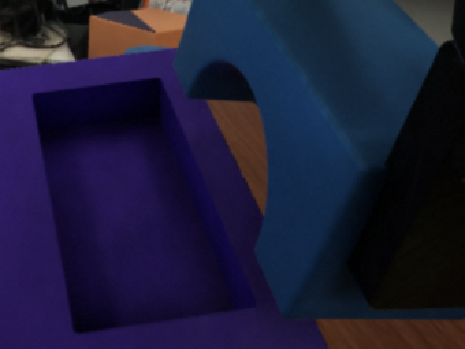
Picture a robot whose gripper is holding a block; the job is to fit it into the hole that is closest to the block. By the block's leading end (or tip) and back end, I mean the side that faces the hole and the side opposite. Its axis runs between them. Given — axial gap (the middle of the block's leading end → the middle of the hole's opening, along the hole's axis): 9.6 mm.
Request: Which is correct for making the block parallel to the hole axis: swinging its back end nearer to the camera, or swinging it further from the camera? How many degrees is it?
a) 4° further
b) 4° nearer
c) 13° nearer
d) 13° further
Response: b
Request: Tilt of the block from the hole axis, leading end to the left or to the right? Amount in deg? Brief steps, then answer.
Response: Leading end at (292, 170)
20 mm back along its center line: (333, 82)
If it were straight, that would be at (307, 82)
The difference has a component of 27.4 px to the right
At about 6.56 px/mm, that's 27.4 / 6.56 = 4.2 mm
Its back end leans asin(4.2 / 20) = 12° that way, so its leading end points to the left
Final answer: Left, 12°
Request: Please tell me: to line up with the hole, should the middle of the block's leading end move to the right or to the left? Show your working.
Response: Leading end at (292, 170), hole at (125, 181)
Gap along the axis ≈ 9.6 mm
Pushed straight in, it lands at (286, 207)
Its miss has a component of 162.5 px to the right
Scale that way ≈ 5.4 px/mm
Offset = 162.5 / 5.4 = 30.1 mm
Final answer: Left
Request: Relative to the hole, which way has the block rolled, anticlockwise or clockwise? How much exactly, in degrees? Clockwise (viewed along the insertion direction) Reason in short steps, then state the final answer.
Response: Across its leading end, its midline runs from (215, 167) to (366, 173)
Matched to the hole, that would run from (216, 168) to (366, 173)
So it's rolled about 1° clockwise
Final answer: Clockwise, 1°
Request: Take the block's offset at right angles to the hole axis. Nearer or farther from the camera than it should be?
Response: nearer
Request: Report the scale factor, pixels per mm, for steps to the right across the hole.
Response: 5.1
